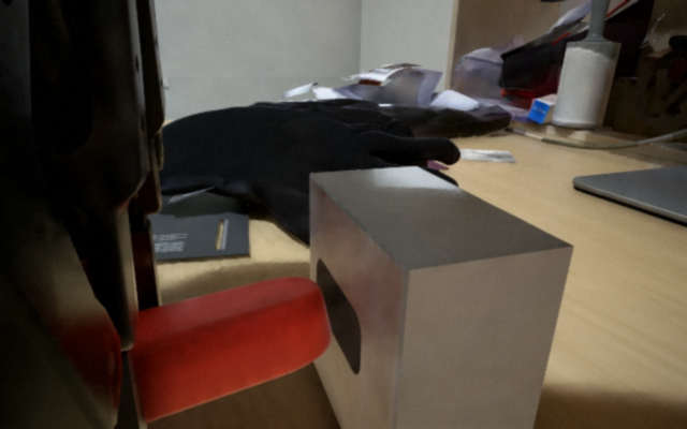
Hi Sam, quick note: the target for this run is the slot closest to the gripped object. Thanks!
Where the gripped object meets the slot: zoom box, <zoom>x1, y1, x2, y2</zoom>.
<zoom>70, 19, 480, 429</zoom>
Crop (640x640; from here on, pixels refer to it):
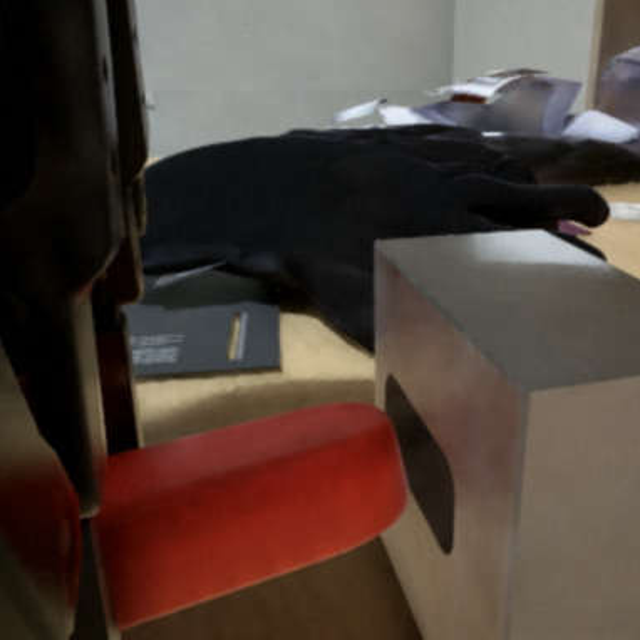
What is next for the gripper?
Swing the gripped object's back end 7° toward the top of the picture and 7° to the near side, pivoting on its leading end. Turn it 17° clockwise, as seen from its back end. Move the gripped object 1 mm toward the bottom of the picture and 4 mm to the far side. Then slide it straight in.
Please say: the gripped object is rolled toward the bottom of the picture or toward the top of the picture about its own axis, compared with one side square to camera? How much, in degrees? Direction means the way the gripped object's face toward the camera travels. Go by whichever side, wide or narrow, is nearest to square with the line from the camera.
Down, 18°
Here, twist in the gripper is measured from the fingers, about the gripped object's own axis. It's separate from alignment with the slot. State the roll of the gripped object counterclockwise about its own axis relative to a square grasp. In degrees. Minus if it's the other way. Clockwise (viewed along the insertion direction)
+22
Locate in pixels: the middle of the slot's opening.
(414, 453)
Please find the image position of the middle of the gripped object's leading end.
(397, 450)
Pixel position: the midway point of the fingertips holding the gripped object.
(68, 596)
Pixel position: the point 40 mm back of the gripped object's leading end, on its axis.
(156, 519)
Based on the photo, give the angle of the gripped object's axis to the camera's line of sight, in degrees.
83°
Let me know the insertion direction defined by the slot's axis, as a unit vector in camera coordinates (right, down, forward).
[0.95, -0.09, 0.31]
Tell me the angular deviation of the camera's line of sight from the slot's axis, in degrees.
75°
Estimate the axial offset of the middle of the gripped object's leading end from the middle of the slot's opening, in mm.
4 mm
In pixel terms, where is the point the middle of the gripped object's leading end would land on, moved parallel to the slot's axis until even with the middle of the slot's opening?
(418, 446)
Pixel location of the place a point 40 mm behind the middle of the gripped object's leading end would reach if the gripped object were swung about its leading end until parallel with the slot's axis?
(147, 491)
